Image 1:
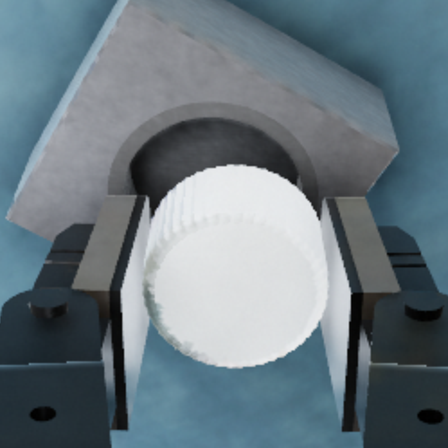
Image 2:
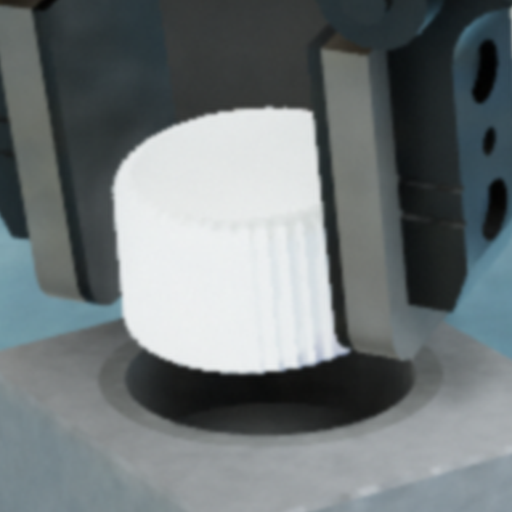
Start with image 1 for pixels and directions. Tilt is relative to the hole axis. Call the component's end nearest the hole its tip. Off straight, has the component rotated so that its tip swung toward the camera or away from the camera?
Away from the camera
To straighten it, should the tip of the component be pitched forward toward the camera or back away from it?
The tip should be pitched forward toward the camera.
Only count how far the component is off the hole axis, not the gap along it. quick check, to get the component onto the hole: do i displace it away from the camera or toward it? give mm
toward the camera, 6.2 mm
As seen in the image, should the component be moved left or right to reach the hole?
Left
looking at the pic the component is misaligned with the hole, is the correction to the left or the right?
to the left
